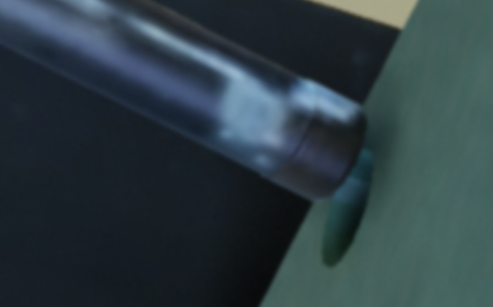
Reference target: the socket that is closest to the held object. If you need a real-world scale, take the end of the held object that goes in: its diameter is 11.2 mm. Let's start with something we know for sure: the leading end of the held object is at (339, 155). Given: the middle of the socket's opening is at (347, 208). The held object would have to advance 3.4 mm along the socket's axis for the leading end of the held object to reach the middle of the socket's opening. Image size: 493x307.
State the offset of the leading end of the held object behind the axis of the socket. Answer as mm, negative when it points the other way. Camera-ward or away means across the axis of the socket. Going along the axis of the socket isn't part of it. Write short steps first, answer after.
Leading end at (339, 155), socket at (347, 208)
Gap along the axis ≈ 3.4 mm
Pushed straight in, it lands at (369, 165)
Its miss has a component of 7.5 px toward the viewer
Scale that way ≈ 2.7 px/mm
Offset = 7.5 / 2.7 = 2.8 mm
Final answer: -2.8
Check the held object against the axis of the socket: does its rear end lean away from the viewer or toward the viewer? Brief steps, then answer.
If it were straight, the held object would be seen about 74° from end-on
It's seen about 67° from end-on
Its rear end leans 74 - 67 = 7° toward the viewer, so its leading end points away from the viewer
Final answer: Toward
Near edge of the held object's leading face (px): (360, 162)
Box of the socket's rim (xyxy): [321, 149, 373, 267]
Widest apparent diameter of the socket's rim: 124 px
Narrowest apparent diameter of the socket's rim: 35 px
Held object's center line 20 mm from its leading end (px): (176, 72)
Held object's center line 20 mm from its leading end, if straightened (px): (159, 94)
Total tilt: 10°
